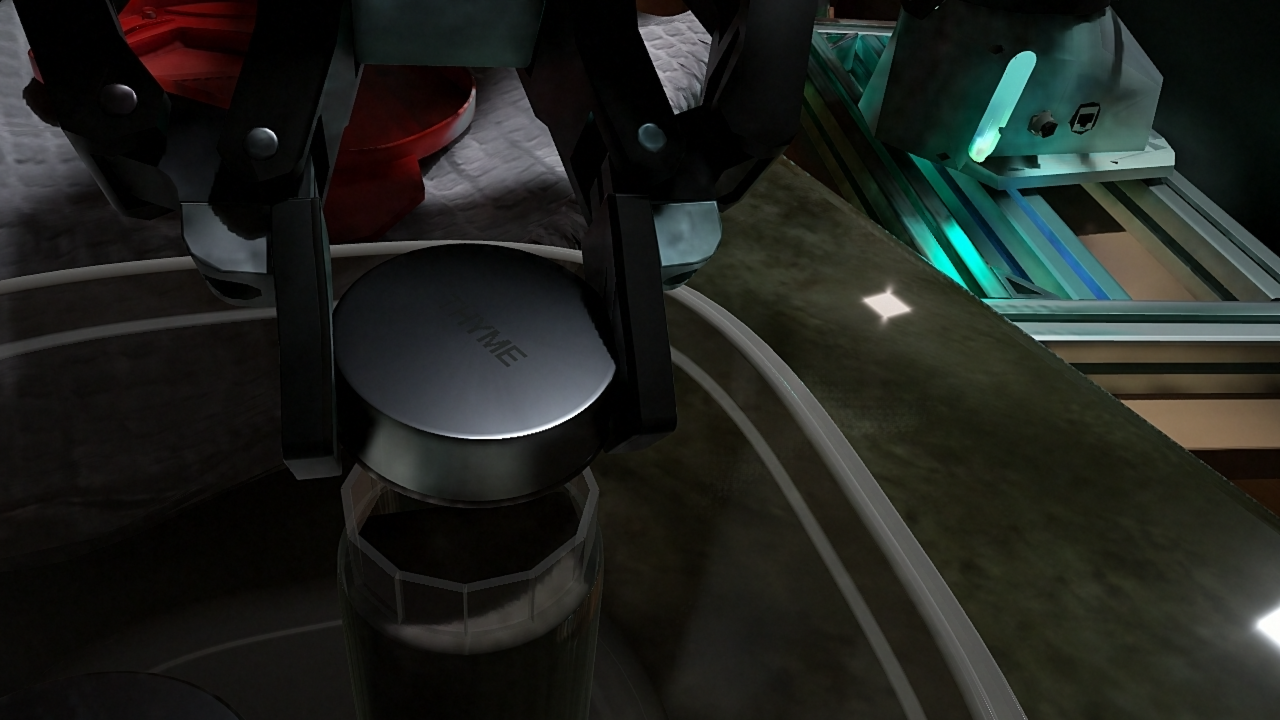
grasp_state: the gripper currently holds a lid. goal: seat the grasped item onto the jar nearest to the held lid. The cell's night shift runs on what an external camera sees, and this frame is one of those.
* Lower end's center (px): (475, 395)
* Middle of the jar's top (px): (472, 489)
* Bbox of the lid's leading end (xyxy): [329, 302, 614, 509]
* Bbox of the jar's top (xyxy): [342, 406, 598, 590]
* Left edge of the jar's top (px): (340, 494)
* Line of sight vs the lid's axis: 43.2 deg
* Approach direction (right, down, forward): [-0.09, 0.79, 0.61]
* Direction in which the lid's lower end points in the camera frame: [-0.16, 0.71, 0.69]
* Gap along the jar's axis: 4.4 mm
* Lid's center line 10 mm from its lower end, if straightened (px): (474, 345)
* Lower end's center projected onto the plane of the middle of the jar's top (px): (475, 416)
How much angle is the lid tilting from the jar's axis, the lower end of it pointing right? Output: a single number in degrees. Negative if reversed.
-3.0
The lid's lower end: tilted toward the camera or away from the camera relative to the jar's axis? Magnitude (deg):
6.6 deg away
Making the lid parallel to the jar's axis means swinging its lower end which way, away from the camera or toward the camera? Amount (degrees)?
6.6 deg toward
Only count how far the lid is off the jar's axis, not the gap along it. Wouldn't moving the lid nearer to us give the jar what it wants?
Yes
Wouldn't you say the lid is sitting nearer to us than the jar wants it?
No
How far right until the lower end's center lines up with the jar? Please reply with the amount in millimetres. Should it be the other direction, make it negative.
-0.7
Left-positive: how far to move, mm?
0.7 mm
